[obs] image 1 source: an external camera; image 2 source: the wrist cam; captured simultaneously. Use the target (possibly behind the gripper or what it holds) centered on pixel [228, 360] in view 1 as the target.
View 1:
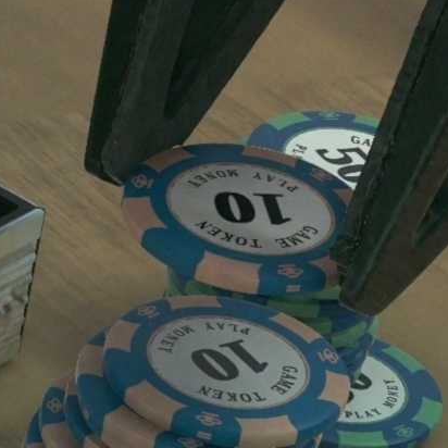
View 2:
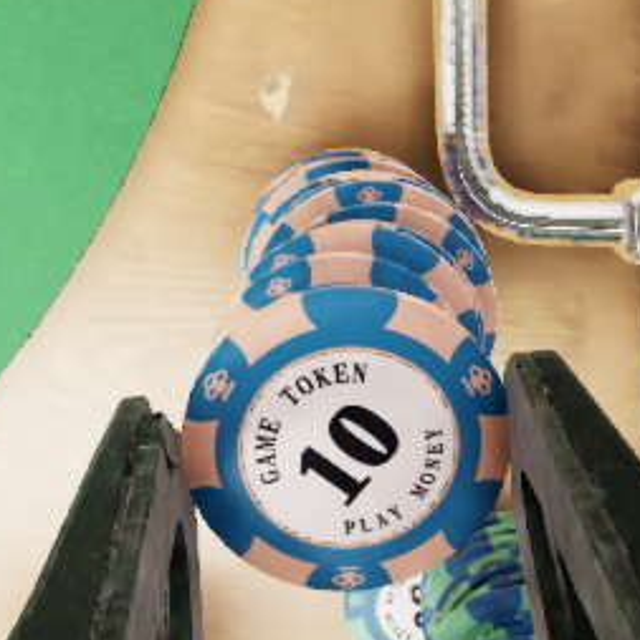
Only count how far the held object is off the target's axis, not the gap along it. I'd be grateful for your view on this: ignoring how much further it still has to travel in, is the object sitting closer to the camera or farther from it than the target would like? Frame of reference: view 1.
closer
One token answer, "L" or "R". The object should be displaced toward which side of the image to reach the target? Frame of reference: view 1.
R
